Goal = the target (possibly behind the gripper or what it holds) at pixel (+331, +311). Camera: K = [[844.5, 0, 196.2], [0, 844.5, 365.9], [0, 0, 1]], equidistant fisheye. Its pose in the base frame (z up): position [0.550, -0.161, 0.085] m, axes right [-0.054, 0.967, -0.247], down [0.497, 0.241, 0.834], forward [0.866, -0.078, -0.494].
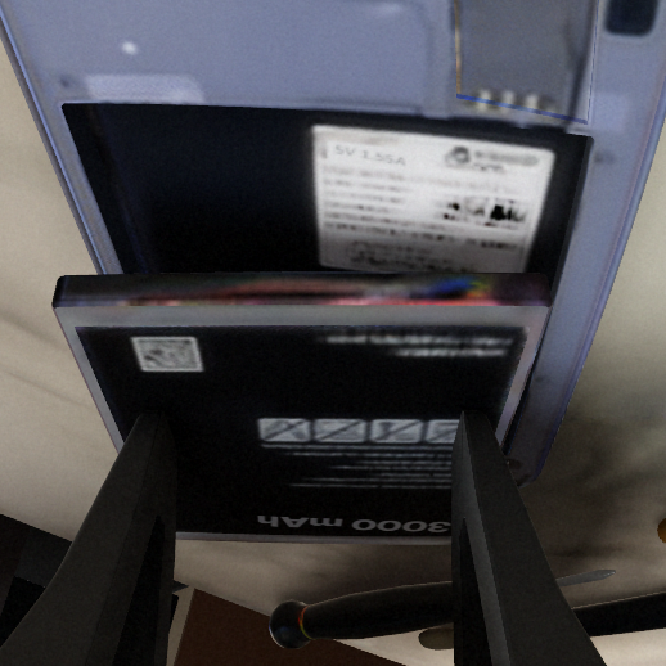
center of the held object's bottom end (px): (307, 426)
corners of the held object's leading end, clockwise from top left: (55, 273), (548, 271), (463, 522), (159, 517)
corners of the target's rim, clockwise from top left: (56, 101), (599, 135), (509, 456), (175, 411)
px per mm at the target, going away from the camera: 3.8
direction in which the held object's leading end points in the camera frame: [0.09, -0.84, 0.54]

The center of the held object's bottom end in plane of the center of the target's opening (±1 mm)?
no
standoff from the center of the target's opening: 11.9 mm
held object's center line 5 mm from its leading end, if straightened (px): (301, 454)
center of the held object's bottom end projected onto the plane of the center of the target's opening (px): (320, 365)
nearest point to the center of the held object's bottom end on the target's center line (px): (318, 376)

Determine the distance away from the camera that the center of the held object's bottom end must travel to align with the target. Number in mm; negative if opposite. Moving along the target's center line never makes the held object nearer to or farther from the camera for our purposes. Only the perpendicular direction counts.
-16.3

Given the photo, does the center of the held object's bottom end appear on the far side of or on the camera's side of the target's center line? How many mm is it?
far side, 16.3 mm

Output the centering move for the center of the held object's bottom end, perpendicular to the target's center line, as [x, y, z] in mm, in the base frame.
[-16.2, -1.1, 0.0]

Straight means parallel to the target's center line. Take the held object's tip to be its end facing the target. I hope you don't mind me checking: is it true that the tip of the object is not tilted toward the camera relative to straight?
Yes

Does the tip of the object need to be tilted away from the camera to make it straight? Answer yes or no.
no

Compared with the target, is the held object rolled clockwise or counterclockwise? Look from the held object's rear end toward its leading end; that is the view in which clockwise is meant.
clockwise

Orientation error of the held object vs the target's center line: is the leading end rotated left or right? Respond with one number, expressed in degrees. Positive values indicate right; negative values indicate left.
-9

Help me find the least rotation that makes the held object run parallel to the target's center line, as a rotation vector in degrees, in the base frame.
[9, 3, 0]

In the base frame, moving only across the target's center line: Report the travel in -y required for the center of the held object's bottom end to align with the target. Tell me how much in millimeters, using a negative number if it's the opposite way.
1.1
